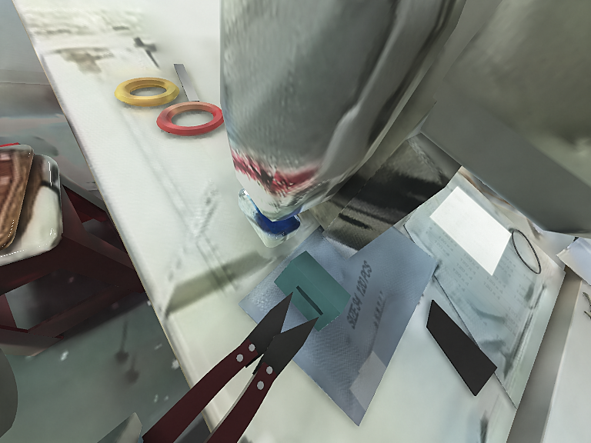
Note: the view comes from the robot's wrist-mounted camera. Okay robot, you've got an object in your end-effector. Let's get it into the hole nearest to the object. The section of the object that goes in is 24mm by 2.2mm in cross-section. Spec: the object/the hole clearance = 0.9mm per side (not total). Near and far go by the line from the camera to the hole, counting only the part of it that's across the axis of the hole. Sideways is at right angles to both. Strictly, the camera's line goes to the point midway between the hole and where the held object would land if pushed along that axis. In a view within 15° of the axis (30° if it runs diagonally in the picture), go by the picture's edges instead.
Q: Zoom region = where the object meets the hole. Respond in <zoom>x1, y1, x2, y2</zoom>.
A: <zoom>120, 203, 360, 443</zoom>
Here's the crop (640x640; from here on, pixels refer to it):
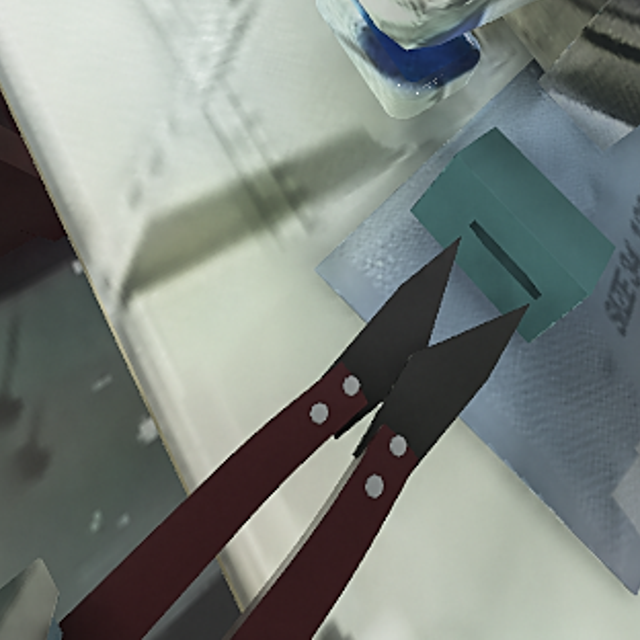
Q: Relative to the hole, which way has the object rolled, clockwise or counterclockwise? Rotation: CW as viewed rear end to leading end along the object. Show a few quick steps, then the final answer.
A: Across its leading end, its midline runs from (459, 236) to (529, 304)
Matched to the hole, that would run from (461, 234) to (527, 306)
So it's rolled about 5° counterclockwise
=> Counterclockwise
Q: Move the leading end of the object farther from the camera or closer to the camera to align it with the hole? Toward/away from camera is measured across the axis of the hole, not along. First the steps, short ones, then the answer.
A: Leading end at (493, 269), hole at (504, 259)
Gap along the axis ≈ 12.9 mm
Pushed straight in, it lands at (516, 242)
Its miss has a component of 20.2 px closer to the camera
Scale that way ≈ 2.94 px/mm
Offset = 20.2 / 2.94 = 6.9 mm
=> Farther
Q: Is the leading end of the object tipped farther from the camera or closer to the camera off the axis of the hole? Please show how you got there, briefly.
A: If it were straight, the object would be seen about 43° from end-on
It's seen about 49° from end-on
Its rear end leans 49 - 43 = 6° farther from the camera, so its leading end points closer to the camera
=> Closer
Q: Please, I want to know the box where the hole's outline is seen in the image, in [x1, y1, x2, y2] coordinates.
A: [468, 220, 542, 299]
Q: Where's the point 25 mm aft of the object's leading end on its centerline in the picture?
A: (432, 342)
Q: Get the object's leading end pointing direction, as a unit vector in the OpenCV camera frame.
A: [0.54, -0.27, 0.80]
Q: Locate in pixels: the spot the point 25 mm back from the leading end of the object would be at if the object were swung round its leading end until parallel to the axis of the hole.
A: (437, 336)
